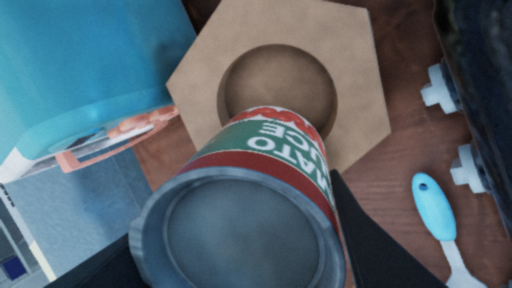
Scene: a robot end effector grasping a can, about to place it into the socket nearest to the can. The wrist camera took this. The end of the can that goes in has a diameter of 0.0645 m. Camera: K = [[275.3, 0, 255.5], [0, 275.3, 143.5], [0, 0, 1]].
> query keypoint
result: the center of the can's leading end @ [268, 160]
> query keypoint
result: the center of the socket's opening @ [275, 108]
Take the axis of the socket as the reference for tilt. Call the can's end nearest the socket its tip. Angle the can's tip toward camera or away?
toward
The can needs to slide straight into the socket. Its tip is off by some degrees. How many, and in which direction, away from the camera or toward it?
4 degrees, away from the camera.
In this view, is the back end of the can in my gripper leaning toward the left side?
Yes
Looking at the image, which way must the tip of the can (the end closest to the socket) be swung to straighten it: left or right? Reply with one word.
left
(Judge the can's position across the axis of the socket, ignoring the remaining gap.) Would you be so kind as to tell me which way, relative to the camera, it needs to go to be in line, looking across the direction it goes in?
Toward the camera
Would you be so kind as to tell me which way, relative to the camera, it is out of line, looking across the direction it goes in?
Away from the camera
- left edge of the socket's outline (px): [217, 92]
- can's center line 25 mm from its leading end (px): [262, 180]
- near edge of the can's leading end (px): [284, 108]
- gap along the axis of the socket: 6 mm
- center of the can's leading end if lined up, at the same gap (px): [273, 111]
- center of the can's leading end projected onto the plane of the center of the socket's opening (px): [270, 155]
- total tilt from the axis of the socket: 4 deg
